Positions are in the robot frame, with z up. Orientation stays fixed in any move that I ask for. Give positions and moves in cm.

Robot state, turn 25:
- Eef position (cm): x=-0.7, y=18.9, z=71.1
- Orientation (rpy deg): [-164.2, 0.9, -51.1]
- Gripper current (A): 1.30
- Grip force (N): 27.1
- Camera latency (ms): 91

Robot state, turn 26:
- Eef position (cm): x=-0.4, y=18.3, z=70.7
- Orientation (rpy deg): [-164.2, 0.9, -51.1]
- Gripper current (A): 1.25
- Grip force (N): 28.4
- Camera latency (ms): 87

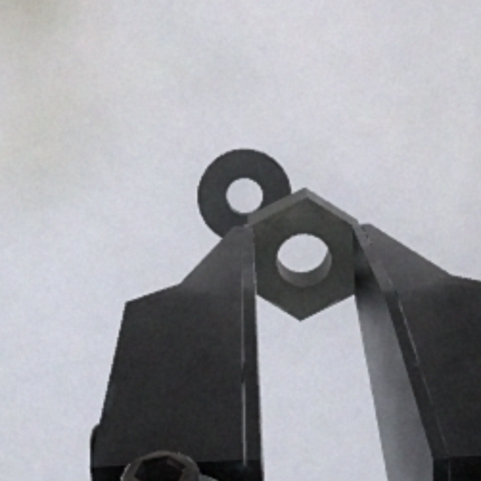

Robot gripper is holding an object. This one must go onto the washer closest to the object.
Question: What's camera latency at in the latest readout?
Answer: 87 ms

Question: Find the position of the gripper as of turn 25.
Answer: x=-0.7, y=18.9, z=71.1
